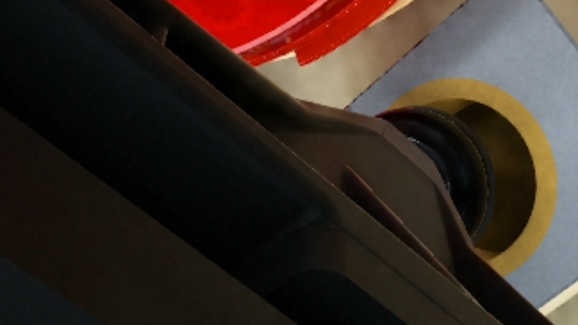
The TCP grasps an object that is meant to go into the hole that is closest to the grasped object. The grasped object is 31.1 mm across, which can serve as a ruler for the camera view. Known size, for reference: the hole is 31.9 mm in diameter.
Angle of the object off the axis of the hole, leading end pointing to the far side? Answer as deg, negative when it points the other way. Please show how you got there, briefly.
If it were straight, the object would be seen about 23° from end-on
It's seen about 19° from end-on
Its rear end leans 23 - 19 = 4° to the near side, so its leading end points to the far side
Answer: +4
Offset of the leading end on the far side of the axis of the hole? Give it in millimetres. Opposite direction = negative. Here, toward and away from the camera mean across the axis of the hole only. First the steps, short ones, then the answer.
Leading end at (417, 187), hole at (454, 182)
Gap along the axis ≈ 2.1 mm
Pushed straight in, it lands at (421, 187)
Its miss has a component of 33.0 px to the far side
Scale that way ≈ 4.87 px/mm
Offset = 33.0 / 4.87 = 6.8 mm
Answer: +6.8
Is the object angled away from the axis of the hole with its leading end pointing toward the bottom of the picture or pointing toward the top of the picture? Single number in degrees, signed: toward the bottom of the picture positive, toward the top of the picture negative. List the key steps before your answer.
Leading end at (417, 187)
10 mm back along its center line: (399, 191)
If it were straight, that would be at (395, 191)
The difference has a component of 0.7 px toward the bottom of the picture
At about 5.49 px/mm, that's 0.7 / 5.49 = 0.1 mm
Its rear end leans asin(0.1 / 10) = 1° that way, so its leading end points toward the top of the picture
Answer: -1
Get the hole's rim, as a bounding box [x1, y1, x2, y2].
[378, 98, 536, 266]
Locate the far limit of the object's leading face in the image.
(342, 199)
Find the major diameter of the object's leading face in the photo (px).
163
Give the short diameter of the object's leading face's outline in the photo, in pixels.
154
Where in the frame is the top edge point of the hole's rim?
(440, 99)
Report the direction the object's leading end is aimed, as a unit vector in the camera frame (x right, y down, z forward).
[0.39, -0.05, 0.92]
